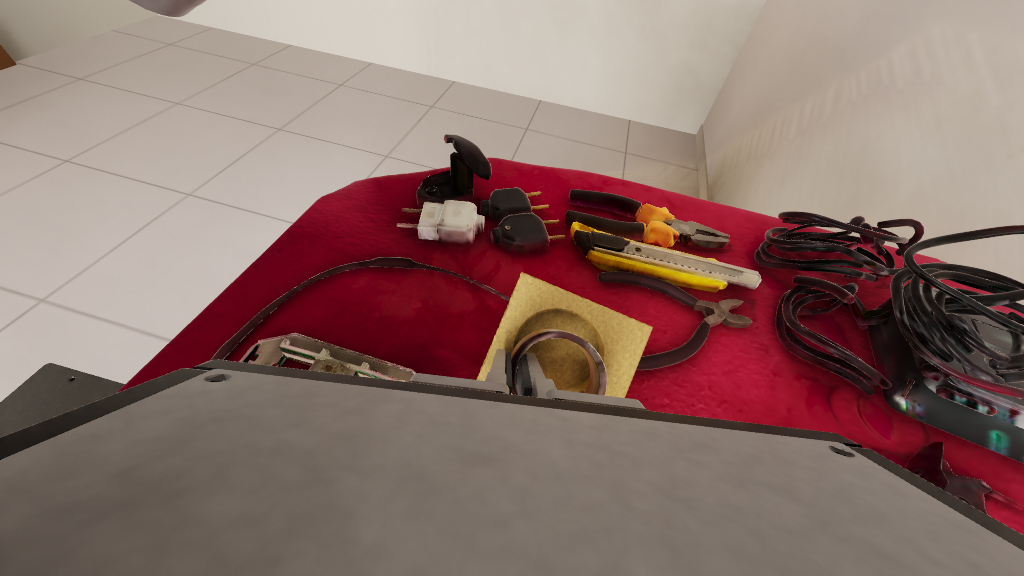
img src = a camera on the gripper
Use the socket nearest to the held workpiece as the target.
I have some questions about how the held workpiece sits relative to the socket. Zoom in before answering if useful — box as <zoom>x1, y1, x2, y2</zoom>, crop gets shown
<zoom>410, 250, 650, 490</zoom>
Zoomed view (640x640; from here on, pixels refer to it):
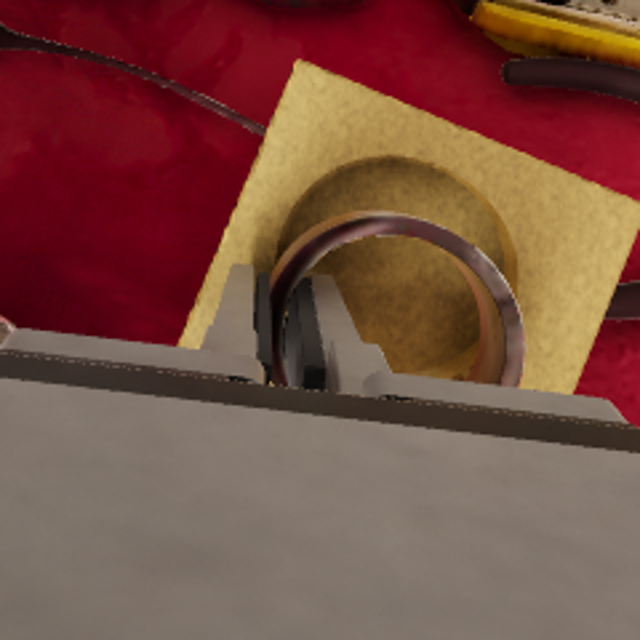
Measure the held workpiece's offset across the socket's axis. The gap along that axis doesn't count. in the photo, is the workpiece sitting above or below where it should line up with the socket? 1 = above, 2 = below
2
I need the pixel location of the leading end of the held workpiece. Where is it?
(381, 323)
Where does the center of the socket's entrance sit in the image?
(397, 271)
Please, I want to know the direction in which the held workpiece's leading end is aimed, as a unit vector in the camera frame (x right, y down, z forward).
[-0.03, 0.03, 1.00]
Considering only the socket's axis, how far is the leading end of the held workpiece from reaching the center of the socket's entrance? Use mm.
Can't tell exactly when looking along the axis: about 0 to 15 mm. A side view would help.
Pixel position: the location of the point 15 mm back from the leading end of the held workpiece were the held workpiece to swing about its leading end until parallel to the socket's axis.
(392, 339)
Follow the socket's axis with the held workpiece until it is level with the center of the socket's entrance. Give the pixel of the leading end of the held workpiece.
(378, 320)
